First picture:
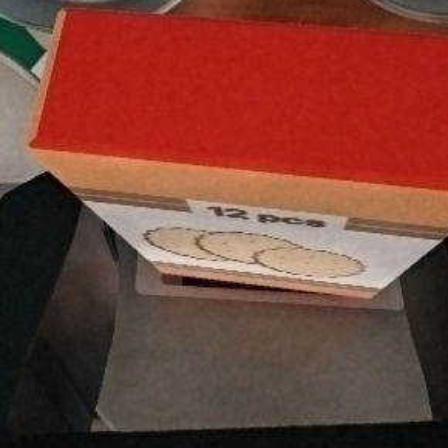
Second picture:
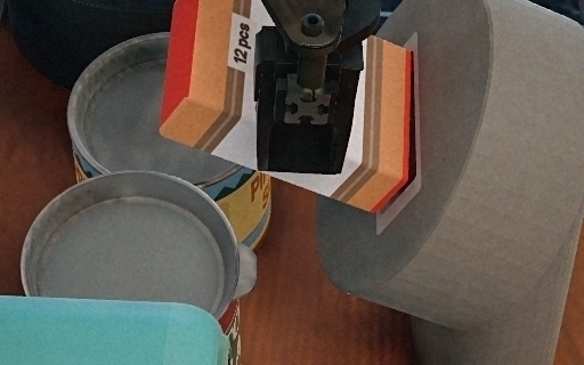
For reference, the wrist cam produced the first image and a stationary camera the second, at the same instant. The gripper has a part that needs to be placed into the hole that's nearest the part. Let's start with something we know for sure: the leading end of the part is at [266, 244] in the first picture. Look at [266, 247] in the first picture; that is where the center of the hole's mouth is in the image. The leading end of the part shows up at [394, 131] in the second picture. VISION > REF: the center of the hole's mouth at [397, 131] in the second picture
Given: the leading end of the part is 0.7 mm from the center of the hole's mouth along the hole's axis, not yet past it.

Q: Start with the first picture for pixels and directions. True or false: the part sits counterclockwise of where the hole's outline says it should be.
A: False.
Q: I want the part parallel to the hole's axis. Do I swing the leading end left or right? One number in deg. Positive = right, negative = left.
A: 0
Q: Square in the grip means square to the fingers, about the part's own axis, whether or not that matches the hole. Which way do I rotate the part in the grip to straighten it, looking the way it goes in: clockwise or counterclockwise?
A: counterclockwise
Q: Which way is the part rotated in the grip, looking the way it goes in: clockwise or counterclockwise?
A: clockwise
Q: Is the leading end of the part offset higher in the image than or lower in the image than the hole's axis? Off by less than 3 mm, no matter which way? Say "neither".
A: neither
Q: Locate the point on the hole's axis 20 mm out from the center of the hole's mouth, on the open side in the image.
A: [264, 223]
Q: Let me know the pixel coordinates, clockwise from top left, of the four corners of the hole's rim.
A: [167, 202], [373, 212], [376, 297], [156, 284]
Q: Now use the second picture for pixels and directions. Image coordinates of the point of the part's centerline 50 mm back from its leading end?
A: [245, 74]
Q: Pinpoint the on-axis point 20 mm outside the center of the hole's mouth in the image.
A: [338, 109]
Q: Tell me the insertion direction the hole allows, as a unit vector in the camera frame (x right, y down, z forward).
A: [0.87, 0.31, 0.37]
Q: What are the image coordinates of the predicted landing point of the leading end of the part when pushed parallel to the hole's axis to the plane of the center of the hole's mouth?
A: [396, 132]
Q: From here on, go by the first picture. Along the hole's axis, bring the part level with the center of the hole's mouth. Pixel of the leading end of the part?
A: [266, 245]
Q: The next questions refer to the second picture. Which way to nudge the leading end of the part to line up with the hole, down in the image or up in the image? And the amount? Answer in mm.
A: 0 mm
